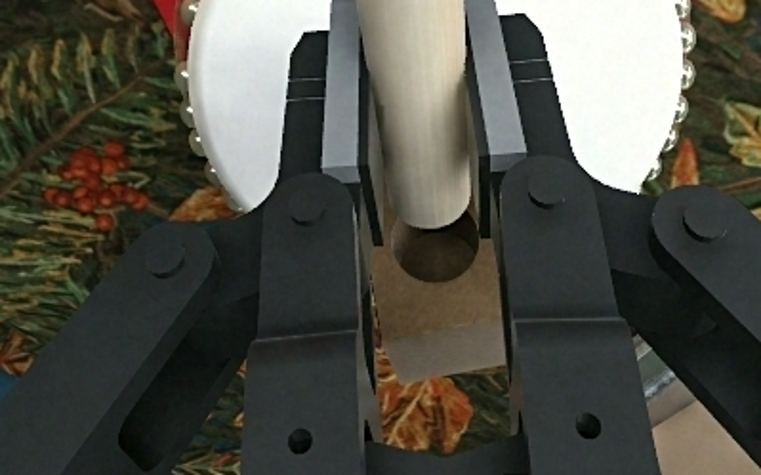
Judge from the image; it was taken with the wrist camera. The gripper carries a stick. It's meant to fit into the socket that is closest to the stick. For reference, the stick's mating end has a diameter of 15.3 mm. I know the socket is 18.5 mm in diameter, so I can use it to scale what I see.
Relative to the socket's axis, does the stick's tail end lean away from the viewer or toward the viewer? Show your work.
If it were straight, the stick would be seen about 22° from end-on
It's seen about 37° from end-on
Its tail end leans 37 - 22 = 15° away from the viewer, so its leading end points toward the viewer
Answer: away

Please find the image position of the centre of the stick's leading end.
(429, 197)

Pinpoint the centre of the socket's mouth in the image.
(434, 238)

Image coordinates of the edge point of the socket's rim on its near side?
(441, 282)

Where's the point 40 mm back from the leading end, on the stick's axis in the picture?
(414, 38)

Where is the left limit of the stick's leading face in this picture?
(389, 202)

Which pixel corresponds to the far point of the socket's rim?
(428, 197)

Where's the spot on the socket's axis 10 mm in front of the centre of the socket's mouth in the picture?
(432, 221)

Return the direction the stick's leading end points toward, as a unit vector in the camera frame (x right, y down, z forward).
[0.11, 0.75, 0.65]

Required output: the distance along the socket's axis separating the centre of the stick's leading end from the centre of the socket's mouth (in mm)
24.6 mm

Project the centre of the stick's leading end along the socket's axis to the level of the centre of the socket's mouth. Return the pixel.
(436, 242)

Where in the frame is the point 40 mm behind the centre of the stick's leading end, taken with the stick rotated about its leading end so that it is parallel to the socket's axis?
(414, 92)
